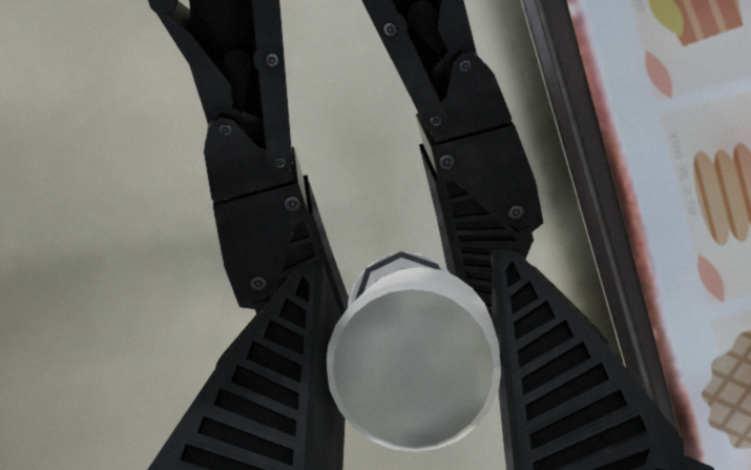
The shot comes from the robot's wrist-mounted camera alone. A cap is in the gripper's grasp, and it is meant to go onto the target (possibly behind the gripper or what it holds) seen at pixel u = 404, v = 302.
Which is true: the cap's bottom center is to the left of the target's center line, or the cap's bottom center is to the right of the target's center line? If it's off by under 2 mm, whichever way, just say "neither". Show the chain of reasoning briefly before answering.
Bottom at (420, 341), target at (404, 302)
Gap along the axis ≈ 34.2 mm
Pushed straight on, it lands at (419, 342)
Its miss has a component of 15.0 px to the right
Scale that way ≈ 4.03 px/mm
Offset = 15.0 / 4.03 = 3.7 mm
Answer: right

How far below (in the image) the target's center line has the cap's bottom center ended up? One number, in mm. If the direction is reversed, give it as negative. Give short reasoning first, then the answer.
Bottom at (420, 341), target at (404, 302)
Gap along the axis ≈ 34.2 mm
Pushed straight on, it lands at (419, 342)
Its miss has a component of 40.8 px toward the bottom of the picture
Scale that way ≈ 4.03 px/mm
Offset = 40.8 / 4.03 = 10.1 mm
Answer: 10.1

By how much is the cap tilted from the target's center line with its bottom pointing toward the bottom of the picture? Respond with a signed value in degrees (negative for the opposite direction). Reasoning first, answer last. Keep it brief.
Bottom at (420, 341)
20 mm back along its center line: (415, 362)
If it were straight, that would be at (421, 341)
The difference has a component of 21.3 px toward the bottom of the picture
At about 5.64 px/mm, that's 21.3 / 5.64 = 3.8 mm
Its top leans asin(3.8 / 20) = 11° that way, so its bottom points toward the top of the picture
Answer: -11
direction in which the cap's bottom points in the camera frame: [0.02, -0.17, 0.99]
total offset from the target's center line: 10.8 mm
